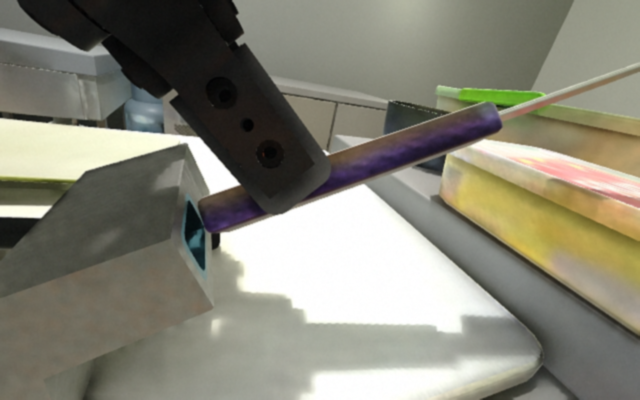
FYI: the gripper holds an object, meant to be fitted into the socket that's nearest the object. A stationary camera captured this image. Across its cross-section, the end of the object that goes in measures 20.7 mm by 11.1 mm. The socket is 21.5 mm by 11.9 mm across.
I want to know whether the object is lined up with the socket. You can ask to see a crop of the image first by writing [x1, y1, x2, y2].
[70, 80, 370, 380]
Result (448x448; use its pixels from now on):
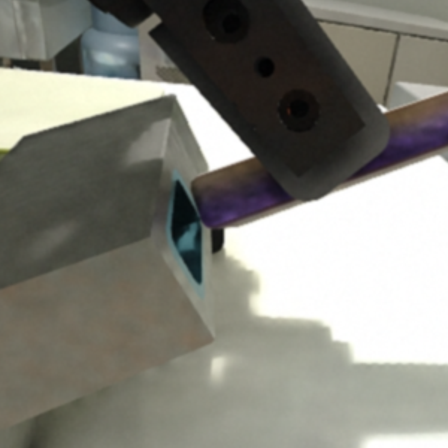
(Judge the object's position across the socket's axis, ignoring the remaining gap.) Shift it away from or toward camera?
Toward
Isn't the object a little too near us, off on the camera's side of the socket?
No
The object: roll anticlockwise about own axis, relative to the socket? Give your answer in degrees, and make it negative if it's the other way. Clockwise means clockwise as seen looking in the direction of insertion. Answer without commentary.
-37
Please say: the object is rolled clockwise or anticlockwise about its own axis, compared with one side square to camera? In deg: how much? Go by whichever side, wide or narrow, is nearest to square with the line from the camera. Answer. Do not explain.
clockwise, 7 degrees
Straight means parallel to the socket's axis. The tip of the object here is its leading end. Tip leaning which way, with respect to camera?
Away from the camera.
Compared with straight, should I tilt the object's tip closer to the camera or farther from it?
Closer to the camera.
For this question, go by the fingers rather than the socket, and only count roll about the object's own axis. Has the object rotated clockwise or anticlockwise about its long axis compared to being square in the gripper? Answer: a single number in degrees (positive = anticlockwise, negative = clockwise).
-19
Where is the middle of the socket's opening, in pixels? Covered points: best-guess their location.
x=188, y=228
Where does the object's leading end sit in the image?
x=209, y=206
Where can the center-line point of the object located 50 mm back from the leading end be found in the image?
x=428, y=129
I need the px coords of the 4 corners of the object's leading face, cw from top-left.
x=183, y=180, x=216, y=187, x=230, y=228, x=200, y=231
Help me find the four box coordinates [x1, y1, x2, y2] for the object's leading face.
[183, 180, 230, 231]
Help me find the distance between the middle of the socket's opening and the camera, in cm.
8.1 cm
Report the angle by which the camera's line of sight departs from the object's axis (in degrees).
73 degrees
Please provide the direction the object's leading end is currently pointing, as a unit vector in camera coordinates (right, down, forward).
[-0.94, 0.34, -0.09]
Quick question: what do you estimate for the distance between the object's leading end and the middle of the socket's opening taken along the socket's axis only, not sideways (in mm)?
2.3 mm
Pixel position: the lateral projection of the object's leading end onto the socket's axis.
x=201, y=224
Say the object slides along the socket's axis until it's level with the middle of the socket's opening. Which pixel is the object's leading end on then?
x=198, y=210
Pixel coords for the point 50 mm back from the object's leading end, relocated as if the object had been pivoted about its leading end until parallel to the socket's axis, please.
x=421, y=133
